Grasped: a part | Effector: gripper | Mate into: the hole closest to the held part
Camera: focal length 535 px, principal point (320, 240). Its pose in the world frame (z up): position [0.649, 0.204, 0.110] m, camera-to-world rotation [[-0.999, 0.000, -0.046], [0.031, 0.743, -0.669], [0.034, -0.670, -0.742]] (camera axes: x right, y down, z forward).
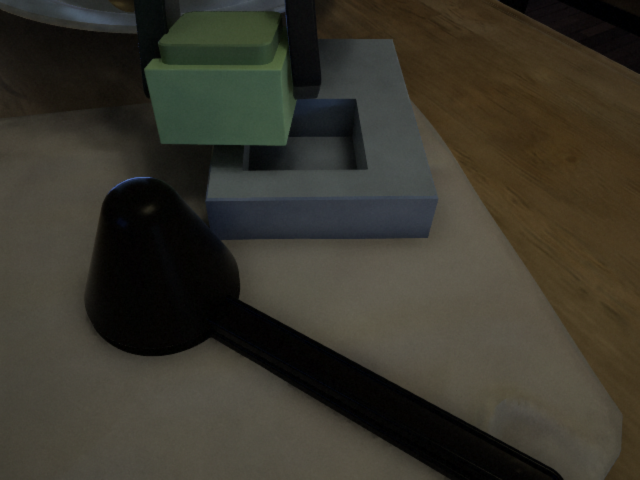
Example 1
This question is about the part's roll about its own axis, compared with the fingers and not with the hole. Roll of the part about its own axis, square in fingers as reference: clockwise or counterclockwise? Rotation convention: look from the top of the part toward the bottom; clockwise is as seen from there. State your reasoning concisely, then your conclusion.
Across its bottom, its midline runs from (177, 116) to (292, 117)
Square in the fingers, that would run from (175, 120) to (293, 113)
So it's rolled about 8° clockwise
Answer: Clockwise
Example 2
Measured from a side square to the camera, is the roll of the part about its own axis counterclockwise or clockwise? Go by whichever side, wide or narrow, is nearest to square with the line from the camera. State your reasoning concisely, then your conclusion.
Across its bottom, its midline runs from (177, 116) to (292, 117)
Square to the camera, that would run from (175, 122) to (292, 111)
So it's rolled about 14° clockwise
Answer: Clockwise
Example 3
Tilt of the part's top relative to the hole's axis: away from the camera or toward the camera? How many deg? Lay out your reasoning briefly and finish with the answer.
If it were straight, the part would be seen about 55° from end-on
It's seen about 65° from end-on
Its top leans 65 - 55 = 10° away from the camera, so its bottom points toward the camera
Answer: Away, 10 deg
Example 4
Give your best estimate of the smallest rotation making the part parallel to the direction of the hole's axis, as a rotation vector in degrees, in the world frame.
[-9, -3, 0]
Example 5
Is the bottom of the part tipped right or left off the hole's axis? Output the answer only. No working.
Right
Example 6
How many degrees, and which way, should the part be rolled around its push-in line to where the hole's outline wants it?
7° counterclockwise.
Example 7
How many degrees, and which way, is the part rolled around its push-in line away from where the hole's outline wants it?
7° clockwise.
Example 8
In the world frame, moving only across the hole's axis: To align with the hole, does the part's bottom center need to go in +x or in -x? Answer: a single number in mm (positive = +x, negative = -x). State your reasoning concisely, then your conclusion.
Move right ≈ 18.9 mm, along [-1.00, -0.06, 0.00]
Move away from the camera ≈ 0.8 mm, along [0.06, -1.00, 0.00]
x: 18.9 × -1.0 + 0.8 × 0.06 = -18.9 mm
Answer: -18.9
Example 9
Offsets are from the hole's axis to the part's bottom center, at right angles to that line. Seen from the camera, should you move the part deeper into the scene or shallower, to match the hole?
Deeper
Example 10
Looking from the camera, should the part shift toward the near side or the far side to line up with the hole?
Far side
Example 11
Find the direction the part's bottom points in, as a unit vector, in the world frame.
[-0.05, 0.16, -0.99]
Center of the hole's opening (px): (303, 131)
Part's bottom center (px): (234, 116)
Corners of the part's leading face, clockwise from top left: (192, 92), (298, 93), (286, 146), (160, 144)
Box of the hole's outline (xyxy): [242, 98, 368, 170]
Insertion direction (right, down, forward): [-0.03, 0.67, 0.74]
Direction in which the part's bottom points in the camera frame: [0.02, 0.78, 0.62]
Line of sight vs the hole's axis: 53 deg
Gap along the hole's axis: 6.1 mm
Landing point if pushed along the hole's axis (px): (236, 135)
